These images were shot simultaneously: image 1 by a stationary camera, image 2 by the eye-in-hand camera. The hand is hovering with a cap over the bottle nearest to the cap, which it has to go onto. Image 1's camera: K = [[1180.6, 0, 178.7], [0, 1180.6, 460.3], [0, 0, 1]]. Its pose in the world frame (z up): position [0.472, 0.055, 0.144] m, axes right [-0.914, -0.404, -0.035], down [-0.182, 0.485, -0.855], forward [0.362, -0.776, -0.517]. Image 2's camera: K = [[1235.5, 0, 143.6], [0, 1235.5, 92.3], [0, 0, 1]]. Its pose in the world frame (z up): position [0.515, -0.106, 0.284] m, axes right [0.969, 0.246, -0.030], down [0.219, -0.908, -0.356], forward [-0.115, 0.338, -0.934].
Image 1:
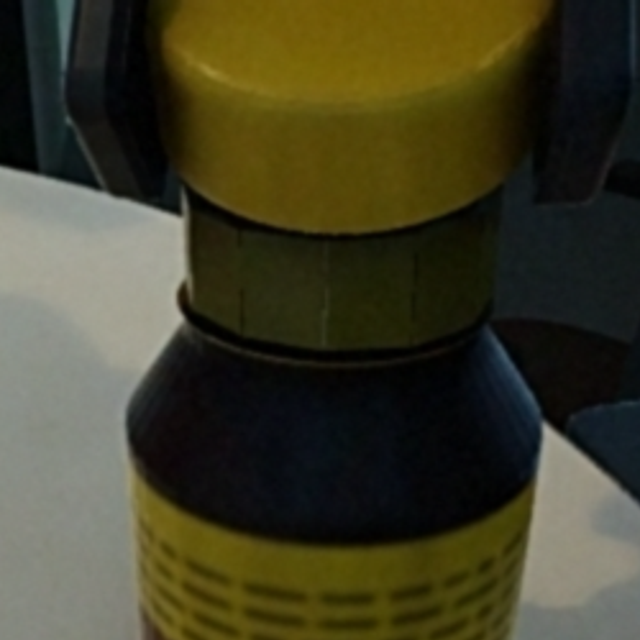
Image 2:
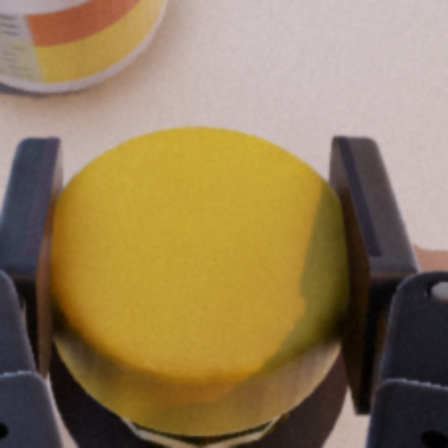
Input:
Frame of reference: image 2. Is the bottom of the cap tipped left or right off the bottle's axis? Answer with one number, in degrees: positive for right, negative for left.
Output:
-1
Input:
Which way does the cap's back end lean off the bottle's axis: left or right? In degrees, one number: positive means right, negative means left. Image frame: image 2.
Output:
+1
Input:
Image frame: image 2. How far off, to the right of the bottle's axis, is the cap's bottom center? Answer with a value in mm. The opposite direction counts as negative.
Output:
-0.7
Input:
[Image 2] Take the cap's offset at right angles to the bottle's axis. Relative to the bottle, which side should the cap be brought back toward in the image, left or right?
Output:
Right
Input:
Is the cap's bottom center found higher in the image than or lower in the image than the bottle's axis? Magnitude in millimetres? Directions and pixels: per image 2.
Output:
0.4 mm higher
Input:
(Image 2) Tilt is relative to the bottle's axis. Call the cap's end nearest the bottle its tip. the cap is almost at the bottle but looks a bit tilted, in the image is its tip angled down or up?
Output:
its tip is angled down.
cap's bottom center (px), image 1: (347, 109)
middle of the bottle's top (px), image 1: (338, 182)
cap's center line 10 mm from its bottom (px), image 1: (346, 29)
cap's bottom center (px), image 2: (196, 306)
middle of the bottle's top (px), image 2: (200, 319)
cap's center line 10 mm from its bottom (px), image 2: (198, 264)
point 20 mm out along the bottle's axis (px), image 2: (202, 291)
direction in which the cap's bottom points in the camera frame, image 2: [0.00, 0.69, 0.72]
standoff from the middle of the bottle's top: 8.3 mm
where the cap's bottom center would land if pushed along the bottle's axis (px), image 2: (195, 317)
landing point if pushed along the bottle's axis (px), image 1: (344, 183)
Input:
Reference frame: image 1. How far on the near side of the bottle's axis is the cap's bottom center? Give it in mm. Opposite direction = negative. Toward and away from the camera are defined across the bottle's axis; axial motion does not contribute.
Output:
+0.4
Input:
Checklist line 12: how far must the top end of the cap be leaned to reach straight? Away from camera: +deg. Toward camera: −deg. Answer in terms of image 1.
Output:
23°
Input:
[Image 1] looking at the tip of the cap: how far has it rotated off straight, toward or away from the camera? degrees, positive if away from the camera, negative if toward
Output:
+23°
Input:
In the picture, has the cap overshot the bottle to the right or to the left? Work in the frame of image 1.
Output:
It has overshot to the right.
